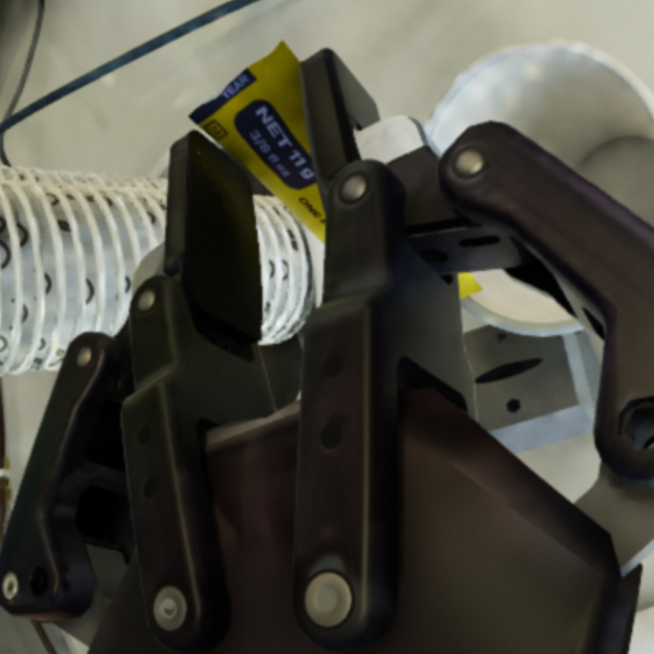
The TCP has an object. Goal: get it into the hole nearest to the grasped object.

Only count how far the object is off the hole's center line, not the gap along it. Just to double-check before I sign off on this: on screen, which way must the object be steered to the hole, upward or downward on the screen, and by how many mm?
Upward, 3.5 mm

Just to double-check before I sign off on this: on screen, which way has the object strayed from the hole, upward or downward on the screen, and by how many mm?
Downward, 3.5 mm

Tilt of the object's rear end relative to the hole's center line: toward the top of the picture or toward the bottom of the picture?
up

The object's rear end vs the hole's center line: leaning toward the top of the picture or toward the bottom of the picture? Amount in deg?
up, 4.4°

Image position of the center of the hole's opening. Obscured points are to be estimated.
[507, 370]

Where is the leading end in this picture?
[440, 305]

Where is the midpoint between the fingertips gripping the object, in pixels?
[271, 119]

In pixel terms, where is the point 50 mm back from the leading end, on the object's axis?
[355, 211]

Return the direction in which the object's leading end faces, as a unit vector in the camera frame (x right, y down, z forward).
[0.56, 0.58, 0.60]

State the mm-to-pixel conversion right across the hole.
2.5

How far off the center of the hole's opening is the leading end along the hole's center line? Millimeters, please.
67.9 mm

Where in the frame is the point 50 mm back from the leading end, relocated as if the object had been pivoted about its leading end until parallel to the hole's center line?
[357, 222]

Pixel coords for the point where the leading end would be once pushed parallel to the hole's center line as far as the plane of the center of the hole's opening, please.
[510, 378]

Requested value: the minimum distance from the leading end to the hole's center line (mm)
3.6 mm
